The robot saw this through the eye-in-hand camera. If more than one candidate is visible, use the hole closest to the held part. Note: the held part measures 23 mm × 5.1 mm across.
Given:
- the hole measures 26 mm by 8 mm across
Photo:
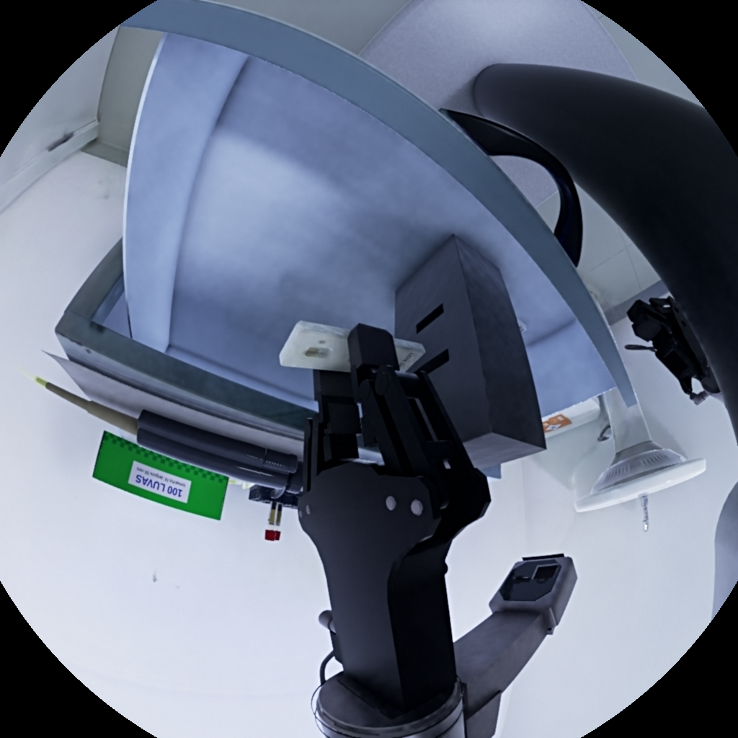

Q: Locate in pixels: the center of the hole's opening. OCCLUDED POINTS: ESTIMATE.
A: [432, 364]
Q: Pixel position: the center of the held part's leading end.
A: [411, 360]
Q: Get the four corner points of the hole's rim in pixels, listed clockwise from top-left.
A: [417, 368], [448, 347], [449, 360], [417, 380]
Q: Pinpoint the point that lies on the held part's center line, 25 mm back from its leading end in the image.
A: [374, 355]
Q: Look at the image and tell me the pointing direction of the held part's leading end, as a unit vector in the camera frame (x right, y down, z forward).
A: [0.79, 0.08, 0.60]
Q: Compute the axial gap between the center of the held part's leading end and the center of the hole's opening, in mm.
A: 14
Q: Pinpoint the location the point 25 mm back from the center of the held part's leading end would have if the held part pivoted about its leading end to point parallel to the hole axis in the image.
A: [371, 343]
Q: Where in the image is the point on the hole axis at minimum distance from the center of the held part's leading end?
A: [412, 355]
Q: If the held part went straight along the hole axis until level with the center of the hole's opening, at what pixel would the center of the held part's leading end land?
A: [431, 369]
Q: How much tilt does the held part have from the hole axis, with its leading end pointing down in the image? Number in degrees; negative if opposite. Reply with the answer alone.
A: -10.5
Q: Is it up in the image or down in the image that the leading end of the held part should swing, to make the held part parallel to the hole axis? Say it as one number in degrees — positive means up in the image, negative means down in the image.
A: -10.5
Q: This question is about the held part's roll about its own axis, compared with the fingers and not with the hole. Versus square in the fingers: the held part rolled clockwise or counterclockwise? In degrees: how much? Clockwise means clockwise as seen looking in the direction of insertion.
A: 10.3° counterclockwise
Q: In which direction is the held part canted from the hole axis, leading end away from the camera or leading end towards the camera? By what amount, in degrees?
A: 15.1° away
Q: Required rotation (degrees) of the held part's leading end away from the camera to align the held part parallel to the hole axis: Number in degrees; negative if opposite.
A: -15.1
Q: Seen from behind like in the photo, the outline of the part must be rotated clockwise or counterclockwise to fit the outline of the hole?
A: clockwise
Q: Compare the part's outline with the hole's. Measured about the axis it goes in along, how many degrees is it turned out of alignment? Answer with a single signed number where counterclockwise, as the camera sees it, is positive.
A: +10.9 degrees
